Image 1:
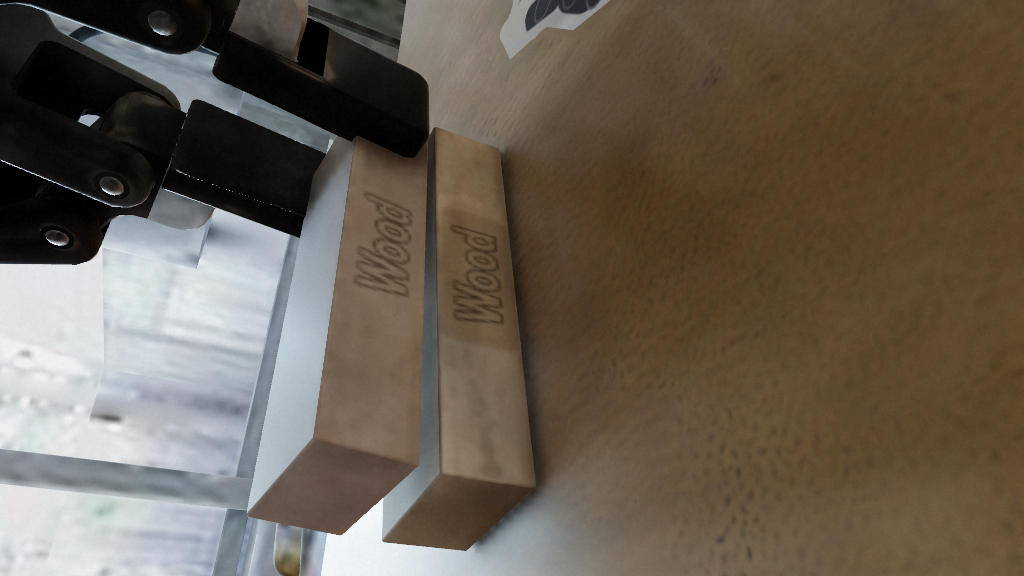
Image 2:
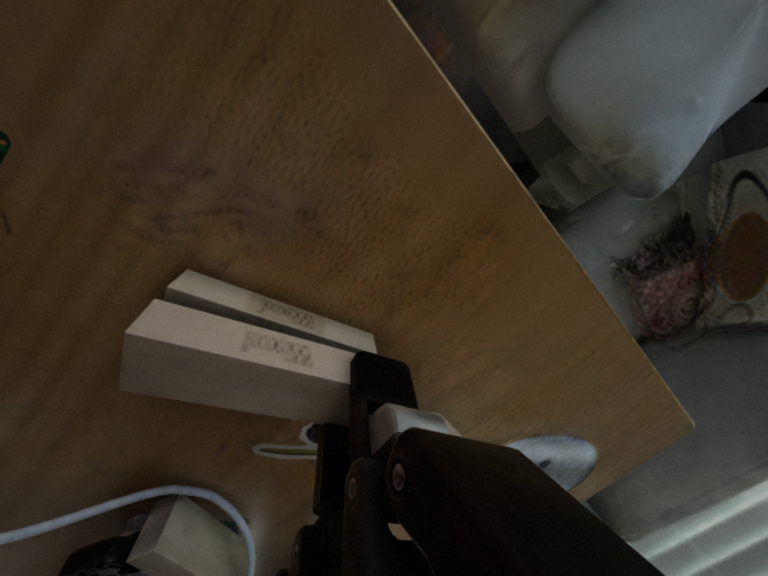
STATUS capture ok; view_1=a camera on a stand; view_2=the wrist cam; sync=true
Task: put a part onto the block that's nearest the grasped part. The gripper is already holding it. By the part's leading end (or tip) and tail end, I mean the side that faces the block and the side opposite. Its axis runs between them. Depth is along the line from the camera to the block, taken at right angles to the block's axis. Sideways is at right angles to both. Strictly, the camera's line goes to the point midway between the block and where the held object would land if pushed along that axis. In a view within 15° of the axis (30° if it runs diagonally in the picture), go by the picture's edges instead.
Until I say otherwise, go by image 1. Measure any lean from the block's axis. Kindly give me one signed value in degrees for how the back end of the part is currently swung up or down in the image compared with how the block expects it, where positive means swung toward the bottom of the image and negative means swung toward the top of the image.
-7°
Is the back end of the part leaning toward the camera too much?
Yes
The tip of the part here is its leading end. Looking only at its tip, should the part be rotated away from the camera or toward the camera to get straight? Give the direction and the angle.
Toward the camera, 5°
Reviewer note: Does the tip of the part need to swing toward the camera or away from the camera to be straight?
The tip needs to swing 5° toward the camera.
